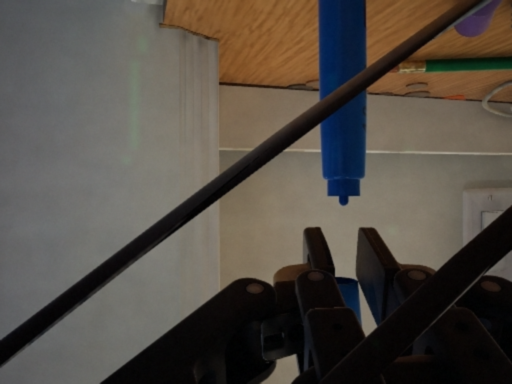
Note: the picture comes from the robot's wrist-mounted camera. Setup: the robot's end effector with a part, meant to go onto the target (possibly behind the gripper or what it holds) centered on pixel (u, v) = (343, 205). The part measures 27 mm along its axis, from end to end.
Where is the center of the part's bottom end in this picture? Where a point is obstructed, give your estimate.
(339, 280)

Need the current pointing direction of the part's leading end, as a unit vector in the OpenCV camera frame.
[-0.01, -1.00, 0.00]

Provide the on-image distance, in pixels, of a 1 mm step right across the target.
2.7

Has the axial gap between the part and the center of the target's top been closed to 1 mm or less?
No

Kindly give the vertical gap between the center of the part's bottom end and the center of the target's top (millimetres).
29.6

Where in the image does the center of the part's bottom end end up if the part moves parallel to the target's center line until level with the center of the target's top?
(338, 204)

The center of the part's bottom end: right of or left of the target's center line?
Left

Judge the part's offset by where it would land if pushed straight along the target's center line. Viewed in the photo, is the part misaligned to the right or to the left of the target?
Left

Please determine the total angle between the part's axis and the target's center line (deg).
0
